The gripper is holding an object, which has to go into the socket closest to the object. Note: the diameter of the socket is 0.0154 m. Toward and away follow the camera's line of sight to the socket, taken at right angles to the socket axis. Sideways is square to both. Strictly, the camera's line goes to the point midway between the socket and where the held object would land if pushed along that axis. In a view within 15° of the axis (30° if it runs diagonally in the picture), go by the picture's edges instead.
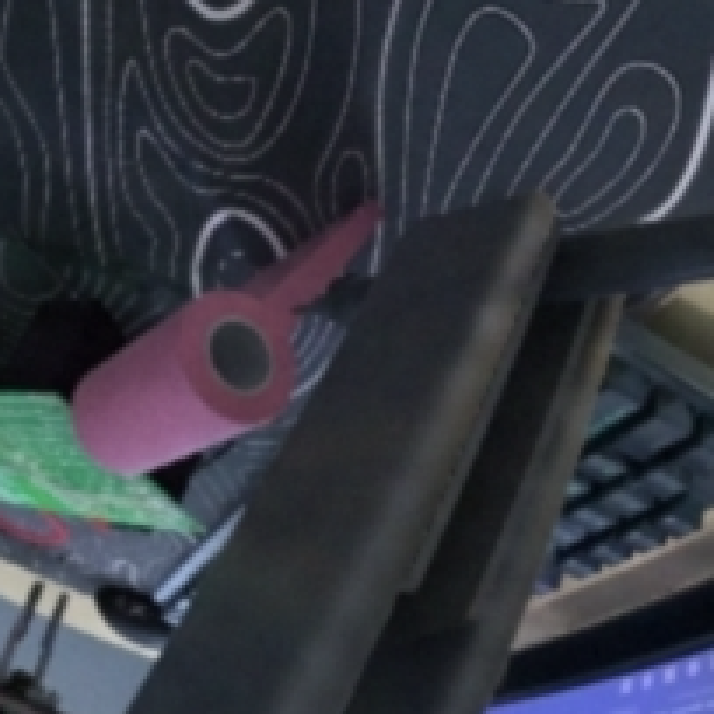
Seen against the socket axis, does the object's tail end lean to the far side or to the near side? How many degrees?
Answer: 12° to the near side
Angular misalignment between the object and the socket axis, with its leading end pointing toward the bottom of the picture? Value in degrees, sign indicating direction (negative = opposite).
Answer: -12
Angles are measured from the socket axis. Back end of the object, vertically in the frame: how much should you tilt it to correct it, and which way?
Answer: 12°, up
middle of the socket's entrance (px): [240, 355]
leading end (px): [290, 311]
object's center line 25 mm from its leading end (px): [373, 298]
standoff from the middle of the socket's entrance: 20.6 mm
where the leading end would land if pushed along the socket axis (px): [230, 345]
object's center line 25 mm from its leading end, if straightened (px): [379, 260]
